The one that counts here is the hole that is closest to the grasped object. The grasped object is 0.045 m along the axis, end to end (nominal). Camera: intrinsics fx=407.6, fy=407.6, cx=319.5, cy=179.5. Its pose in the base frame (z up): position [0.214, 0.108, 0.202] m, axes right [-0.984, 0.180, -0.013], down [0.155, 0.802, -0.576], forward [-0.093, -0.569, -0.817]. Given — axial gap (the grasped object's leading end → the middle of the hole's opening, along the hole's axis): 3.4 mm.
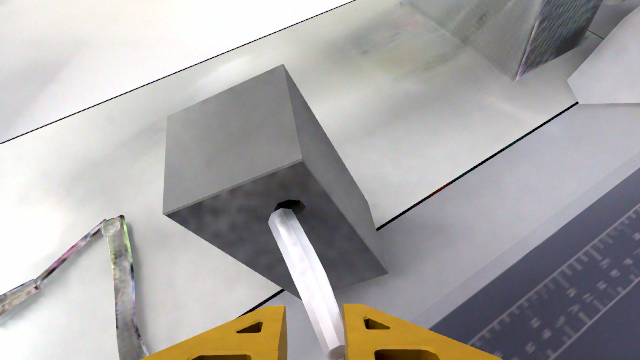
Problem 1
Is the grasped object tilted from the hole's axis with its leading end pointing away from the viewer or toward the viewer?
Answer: away
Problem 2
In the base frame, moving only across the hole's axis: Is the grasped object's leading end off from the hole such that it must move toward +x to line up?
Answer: no
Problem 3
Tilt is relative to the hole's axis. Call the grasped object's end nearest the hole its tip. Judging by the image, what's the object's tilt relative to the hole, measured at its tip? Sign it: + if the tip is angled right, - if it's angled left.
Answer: -11°
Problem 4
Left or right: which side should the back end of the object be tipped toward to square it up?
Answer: Left
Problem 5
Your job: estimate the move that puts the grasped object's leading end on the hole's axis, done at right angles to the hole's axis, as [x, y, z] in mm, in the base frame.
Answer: [-2.8, 0.0, 0.0]
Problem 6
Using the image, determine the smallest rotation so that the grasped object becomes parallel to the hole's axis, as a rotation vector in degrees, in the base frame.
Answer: [-20, 0, -12]
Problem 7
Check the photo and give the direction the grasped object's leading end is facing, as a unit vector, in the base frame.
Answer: [0.20, -0.92, -0.33]
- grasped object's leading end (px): [282, 219]
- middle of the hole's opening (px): [290, 208]
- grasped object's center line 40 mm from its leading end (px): [334, 329]
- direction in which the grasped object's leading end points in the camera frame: [-0.36, -0.52, 0.78]
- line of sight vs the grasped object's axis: 41°
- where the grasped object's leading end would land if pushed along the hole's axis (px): [280, 209]
